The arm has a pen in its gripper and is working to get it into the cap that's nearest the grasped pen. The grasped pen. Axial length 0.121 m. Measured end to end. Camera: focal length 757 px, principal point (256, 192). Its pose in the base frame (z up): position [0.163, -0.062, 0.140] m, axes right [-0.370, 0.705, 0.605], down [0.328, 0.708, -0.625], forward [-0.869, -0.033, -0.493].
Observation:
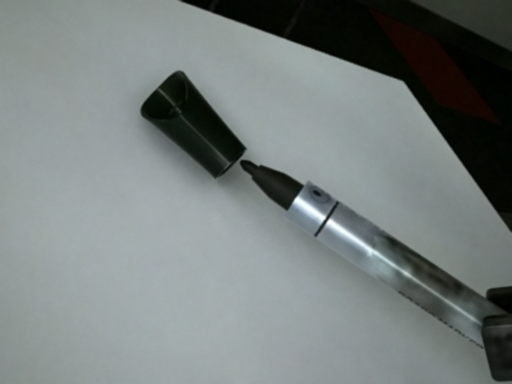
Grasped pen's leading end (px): (240, 161)
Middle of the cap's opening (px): (231, 164)
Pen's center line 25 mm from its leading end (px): (299, 200)
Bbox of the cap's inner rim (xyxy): [217, 150, 245, 177]
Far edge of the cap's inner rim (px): (232, 165)
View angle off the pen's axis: 83°
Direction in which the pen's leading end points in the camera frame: [-0.83, -0.56, 0.07]
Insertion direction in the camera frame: [-0.69, -0.72, 0.02]
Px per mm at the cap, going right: 2.8
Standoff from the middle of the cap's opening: 1.2 mm
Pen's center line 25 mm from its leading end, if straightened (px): (289, 212)
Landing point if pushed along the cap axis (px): (237, 158)
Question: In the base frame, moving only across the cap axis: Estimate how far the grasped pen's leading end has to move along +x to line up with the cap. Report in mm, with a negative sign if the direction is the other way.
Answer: 2.2
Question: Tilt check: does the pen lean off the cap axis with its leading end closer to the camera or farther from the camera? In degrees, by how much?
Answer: 3° farther
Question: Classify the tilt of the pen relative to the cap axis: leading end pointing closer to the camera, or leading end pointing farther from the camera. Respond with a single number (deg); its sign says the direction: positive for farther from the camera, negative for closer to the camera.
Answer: 3
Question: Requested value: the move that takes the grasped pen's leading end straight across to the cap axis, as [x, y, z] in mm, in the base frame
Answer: [2.2, 0.0, -2.2]
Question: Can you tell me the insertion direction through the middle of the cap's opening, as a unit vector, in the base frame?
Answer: [0.00, -1.00, 0.02]
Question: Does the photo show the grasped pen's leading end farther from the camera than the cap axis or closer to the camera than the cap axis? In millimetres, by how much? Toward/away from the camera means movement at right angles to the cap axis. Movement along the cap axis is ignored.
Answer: Hard to tell from this view: probably between 15.0 mm closer and 5.0 mm farther. I'd look again from closer, or from another side.
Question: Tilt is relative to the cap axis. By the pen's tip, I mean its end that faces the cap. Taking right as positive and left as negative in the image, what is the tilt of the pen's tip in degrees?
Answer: -12°
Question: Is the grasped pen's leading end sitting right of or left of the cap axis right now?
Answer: Right
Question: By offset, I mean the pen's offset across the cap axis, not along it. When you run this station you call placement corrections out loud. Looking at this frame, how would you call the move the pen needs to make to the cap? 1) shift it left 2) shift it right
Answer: 1
